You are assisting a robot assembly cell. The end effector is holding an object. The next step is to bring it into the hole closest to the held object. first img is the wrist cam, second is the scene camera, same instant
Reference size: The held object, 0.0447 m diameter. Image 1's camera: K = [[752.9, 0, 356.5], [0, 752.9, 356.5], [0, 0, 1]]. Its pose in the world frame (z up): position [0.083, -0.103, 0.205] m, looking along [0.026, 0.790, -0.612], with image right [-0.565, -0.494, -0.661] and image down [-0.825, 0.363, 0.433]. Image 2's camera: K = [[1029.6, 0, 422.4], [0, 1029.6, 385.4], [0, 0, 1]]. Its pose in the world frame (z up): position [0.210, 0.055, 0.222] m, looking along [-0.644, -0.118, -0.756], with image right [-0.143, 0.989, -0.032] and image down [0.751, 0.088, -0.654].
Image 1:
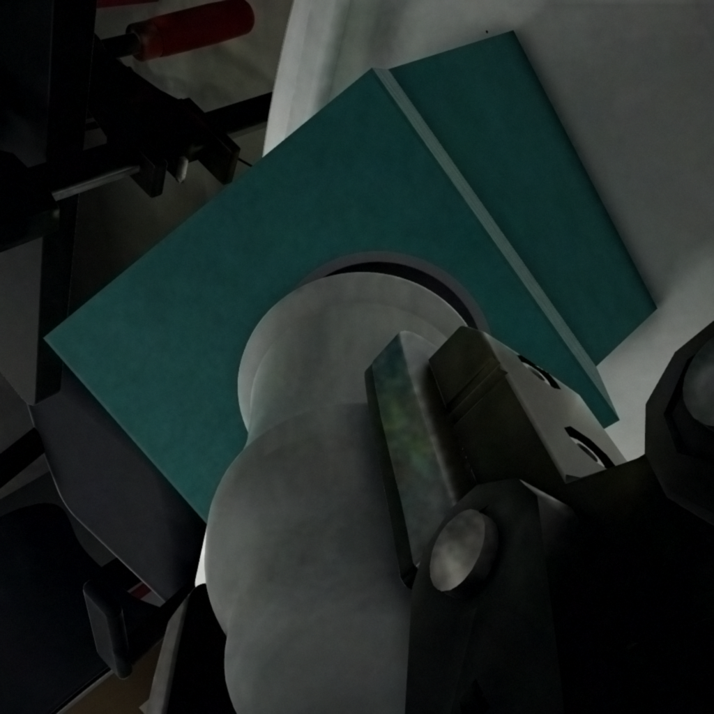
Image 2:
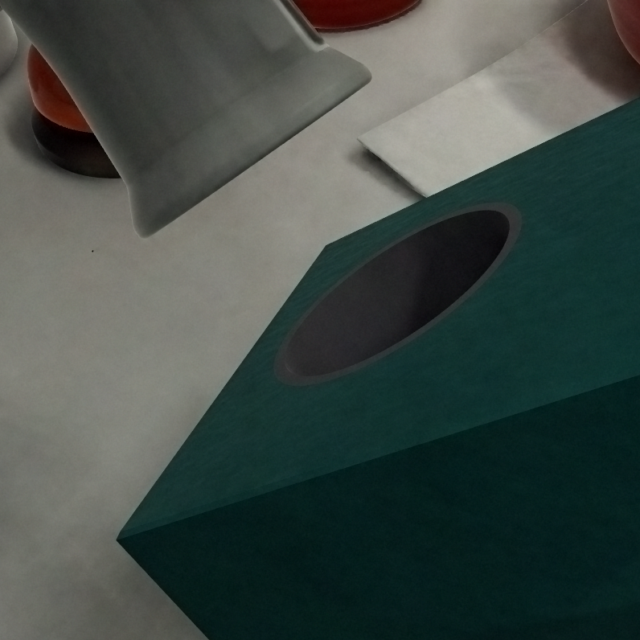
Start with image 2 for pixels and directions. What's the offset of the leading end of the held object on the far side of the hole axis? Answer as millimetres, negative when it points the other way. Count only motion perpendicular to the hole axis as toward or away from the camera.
-2.1
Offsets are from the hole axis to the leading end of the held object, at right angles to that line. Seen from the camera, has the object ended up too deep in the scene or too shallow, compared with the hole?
Too shallow
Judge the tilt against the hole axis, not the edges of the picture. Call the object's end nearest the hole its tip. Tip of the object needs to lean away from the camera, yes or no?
Yes
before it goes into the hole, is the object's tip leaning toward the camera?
yes
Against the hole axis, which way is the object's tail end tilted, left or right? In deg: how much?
0 degrees
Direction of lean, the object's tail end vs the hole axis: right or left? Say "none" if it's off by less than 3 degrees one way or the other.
none
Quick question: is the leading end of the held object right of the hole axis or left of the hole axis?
left
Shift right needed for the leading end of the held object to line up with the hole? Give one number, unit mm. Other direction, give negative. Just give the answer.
6.2
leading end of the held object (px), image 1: x=362, y=388
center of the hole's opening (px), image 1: x=380, y=362
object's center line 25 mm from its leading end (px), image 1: x=362, y=459
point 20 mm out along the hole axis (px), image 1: x=369, y=397
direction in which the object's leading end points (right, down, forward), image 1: [0.00, -0.39, 0.92]
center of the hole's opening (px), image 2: x=393, y=289
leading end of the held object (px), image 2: x=258, y=160
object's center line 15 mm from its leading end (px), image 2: x=201, y=78
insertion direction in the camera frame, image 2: [0.53, 0.75, 0.40]
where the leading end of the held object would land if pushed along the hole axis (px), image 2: x=366, y=313
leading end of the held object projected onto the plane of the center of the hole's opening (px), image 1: x=380, y=334
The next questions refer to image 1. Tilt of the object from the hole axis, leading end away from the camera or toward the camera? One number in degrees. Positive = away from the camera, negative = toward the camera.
0
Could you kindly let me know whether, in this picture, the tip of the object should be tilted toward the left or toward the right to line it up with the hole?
The tip should be tilted toward the right.
